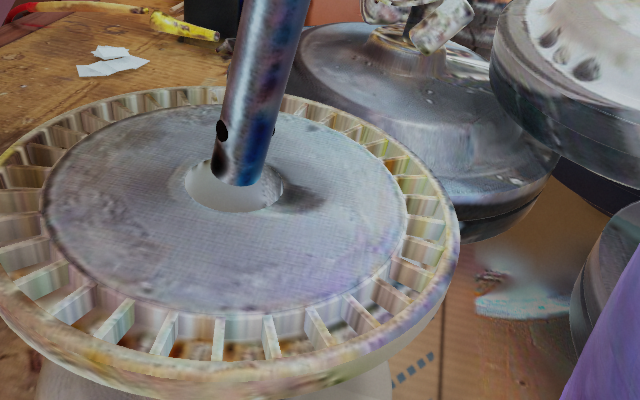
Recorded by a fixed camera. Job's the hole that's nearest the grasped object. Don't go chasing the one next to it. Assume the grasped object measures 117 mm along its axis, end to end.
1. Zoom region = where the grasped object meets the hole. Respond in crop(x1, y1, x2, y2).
crop(120, 0, 430, 310)
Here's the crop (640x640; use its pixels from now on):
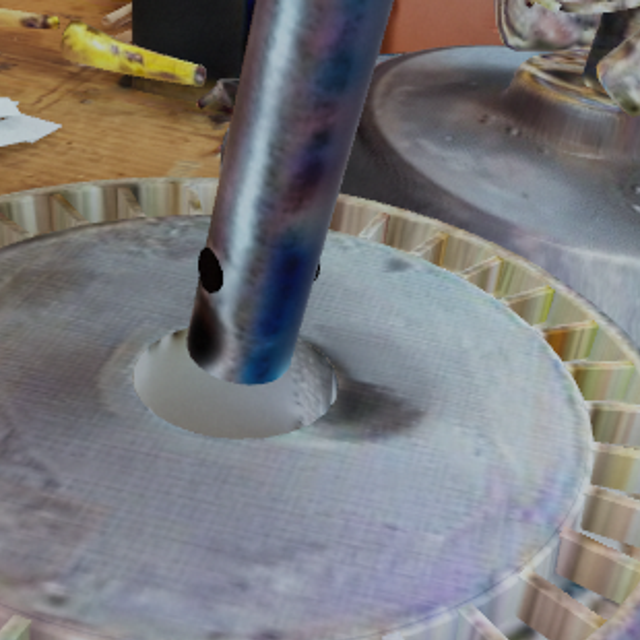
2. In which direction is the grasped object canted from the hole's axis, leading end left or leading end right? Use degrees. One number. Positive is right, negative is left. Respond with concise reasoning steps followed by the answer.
Leading end at (238, 352)
30 mm back along its center line: (287, 152)
If it were straight, that would be at (251, 137)
The difference has a component of 37.3 px right
At about 8.69 px/mm, that's 37.3 / 8.69 = 4.3 mm
Its top leans asin(4.3 / 30) = 8° that way, so its leading end points left
Final answer: -8
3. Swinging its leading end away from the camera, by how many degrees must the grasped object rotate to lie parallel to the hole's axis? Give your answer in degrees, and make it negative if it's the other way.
-5
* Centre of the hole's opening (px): (237, 377)
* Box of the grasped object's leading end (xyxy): [185, 319, 290, 387]
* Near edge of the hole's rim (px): (233, 439)
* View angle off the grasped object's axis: 52°
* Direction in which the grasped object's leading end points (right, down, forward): [-0.29, 0.74, 0.61]
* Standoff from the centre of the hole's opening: 4.3 mm
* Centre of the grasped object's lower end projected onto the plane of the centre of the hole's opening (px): (237, 378)
